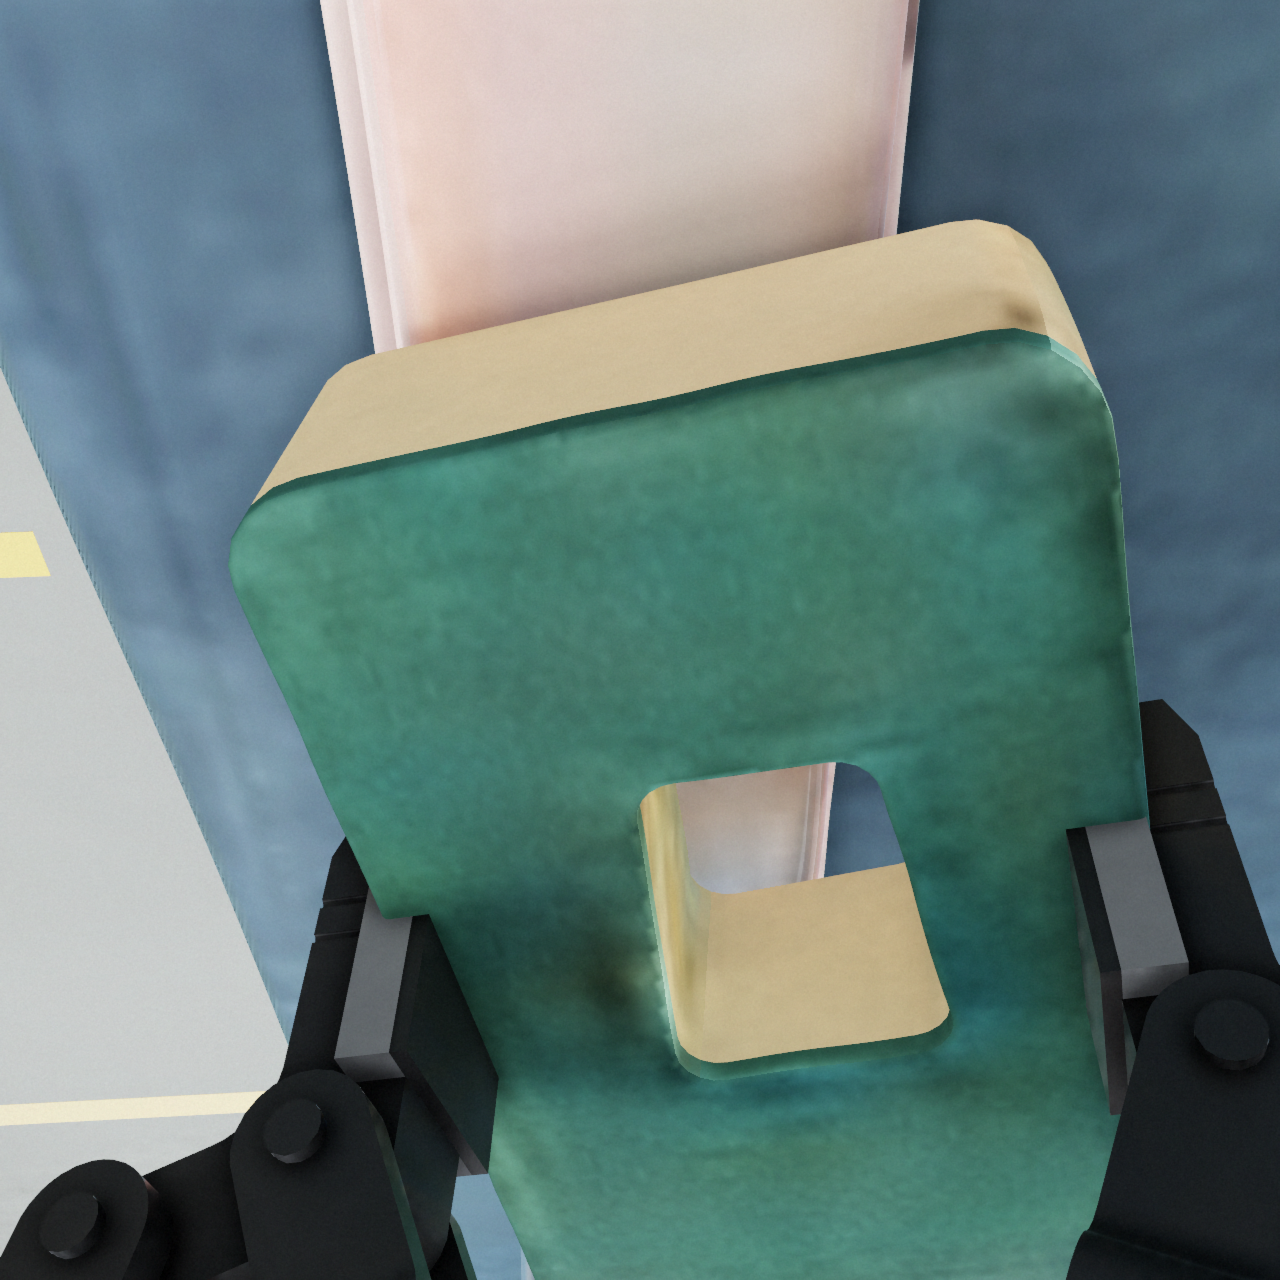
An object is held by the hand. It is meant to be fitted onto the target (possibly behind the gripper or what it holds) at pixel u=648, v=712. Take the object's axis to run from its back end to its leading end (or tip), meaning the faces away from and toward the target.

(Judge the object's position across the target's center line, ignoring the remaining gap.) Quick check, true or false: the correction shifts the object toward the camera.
False
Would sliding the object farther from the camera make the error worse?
No
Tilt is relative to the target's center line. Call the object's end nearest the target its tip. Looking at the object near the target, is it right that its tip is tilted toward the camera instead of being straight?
No
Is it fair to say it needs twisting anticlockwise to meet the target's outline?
No
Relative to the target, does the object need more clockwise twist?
Yes.
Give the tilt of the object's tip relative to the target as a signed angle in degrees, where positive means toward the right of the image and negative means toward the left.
+6°
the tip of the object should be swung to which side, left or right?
left
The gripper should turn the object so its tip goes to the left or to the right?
So the tip goes to the left.
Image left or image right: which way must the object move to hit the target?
Image left
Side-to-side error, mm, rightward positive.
12.1 mm
